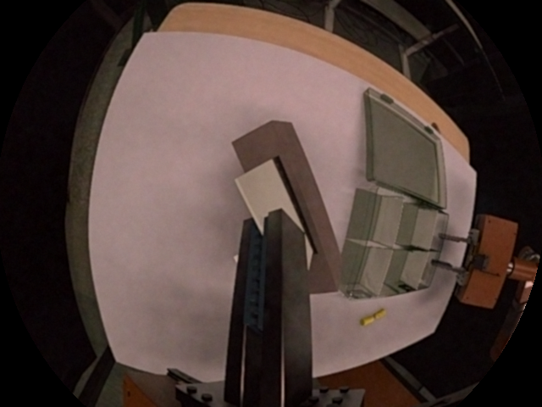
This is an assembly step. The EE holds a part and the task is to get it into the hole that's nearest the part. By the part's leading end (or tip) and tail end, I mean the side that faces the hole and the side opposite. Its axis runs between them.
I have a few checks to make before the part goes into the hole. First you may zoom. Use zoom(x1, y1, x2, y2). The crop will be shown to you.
zoom(190, 130, 390, 330)
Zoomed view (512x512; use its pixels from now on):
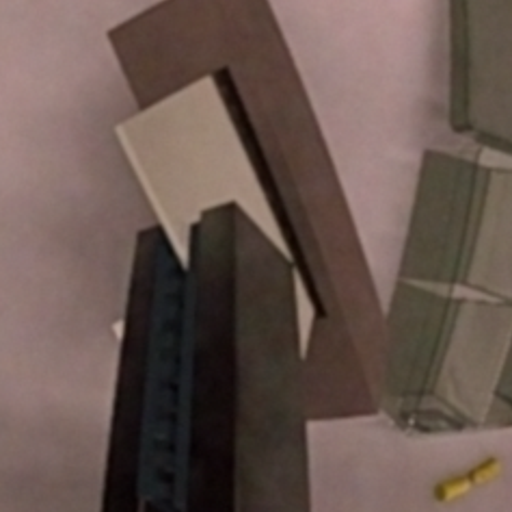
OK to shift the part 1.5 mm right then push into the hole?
Not yet. Swing the part's tail end 5° left, pivoting on its leading end. Then make that move, and push it straight in.
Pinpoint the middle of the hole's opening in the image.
(275, 203)
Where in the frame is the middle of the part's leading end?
(265, 204)
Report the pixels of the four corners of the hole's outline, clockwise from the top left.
(211, 72), (227, 65), (328, 317), (312, 320)
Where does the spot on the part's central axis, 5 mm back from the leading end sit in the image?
(260, 214)
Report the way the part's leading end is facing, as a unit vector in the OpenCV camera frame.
[0.30, -0.40, 0.87]
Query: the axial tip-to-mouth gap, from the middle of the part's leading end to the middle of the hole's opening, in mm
3.3 mm
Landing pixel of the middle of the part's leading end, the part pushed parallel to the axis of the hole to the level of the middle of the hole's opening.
(269, 198)
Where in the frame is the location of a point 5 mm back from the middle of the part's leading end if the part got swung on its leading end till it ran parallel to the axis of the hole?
(258, 213)
